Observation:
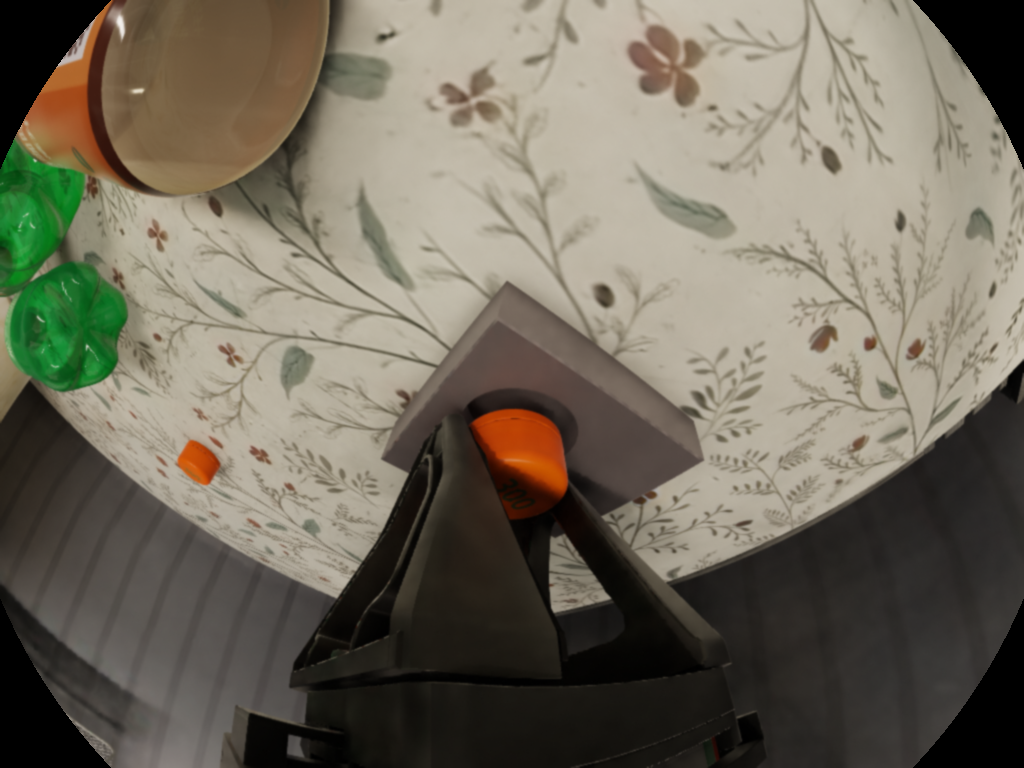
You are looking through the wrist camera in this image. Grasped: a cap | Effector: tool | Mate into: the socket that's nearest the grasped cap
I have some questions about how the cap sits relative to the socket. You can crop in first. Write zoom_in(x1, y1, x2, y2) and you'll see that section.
zoom_in(410, 320, 640, 550)
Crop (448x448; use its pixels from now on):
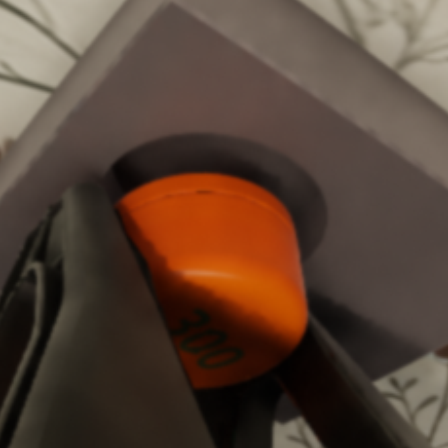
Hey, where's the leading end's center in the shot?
(196, 245)
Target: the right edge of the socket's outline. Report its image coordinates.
(325, 232)
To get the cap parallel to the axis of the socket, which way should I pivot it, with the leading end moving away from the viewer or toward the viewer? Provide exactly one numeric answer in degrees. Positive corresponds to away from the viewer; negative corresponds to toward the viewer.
-5
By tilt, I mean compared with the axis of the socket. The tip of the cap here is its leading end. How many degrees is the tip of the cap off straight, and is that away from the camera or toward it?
5°, away from the camera
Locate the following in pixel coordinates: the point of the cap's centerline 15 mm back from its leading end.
(201, 323)
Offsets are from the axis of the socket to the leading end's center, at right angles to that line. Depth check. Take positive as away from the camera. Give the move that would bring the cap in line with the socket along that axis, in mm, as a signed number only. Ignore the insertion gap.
-1
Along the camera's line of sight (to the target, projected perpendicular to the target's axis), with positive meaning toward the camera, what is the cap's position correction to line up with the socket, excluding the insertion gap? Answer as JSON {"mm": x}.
{"mm": 1}
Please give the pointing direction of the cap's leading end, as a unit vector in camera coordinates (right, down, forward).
[-0.05, -0.62, 0.78]
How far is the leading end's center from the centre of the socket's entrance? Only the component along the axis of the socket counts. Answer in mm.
5 mm
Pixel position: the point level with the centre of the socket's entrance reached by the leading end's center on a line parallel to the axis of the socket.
(200, 220)
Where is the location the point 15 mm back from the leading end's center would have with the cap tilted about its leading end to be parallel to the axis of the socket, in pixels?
(185, 327)
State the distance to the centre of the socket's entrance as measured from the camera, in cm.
11.7 cm
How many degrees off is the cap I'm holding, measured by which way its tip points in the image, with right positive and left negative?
-9°
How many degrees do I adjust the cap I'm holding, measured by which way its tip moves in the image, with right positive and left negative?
9°
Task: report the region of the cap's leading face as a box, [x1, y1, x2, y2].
[97, 172, 294, 305]
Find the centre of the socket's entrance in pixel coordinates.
(211, 218)
